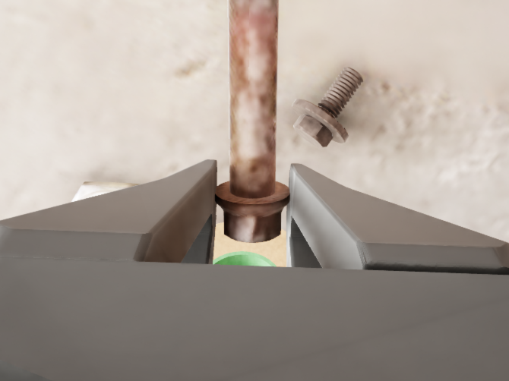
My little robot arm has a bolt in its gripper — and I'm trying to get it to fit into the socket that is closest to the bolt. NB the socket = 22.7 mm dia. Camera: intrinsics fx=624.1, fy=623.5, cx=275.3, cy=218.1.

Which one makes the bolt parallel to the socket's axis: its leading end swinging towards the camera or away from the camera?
away
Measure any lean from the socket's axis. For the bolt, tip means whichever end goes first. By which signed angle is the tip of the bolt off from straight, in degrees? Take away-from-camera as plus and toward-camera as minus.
-31.2°
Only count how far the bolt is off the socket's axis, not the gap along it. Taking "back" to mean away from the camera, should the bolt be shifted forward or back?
back
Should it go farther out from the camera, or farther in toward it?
Farther out from the camera, 5.7 mm.
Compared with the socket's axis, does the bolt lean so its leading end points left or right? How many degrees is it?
left, 1.3°
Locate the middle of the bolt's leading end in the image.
(252, 231)
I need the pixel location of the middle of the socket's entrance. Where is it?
(241, 288)
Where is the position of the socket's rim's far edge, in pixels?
(240, 254)
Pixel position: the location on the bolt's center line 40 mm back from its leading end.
(253, 54)
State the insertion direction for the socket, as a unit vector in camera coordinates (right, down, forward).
[-0.02, 0.59, 0.81]
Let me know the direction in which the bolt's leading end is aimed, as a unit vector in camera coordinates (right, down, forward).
[-0.02, 0.92, 0.38]
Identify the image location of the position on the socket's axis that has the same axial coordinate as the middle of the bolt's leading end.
(238, 212)
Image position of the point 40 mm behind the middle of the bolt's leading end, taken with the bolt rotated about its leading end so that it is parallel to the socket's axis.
(251, 103)
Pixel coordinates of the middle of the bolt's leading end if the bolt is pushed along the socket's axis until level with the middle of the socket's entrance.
(253, 305)
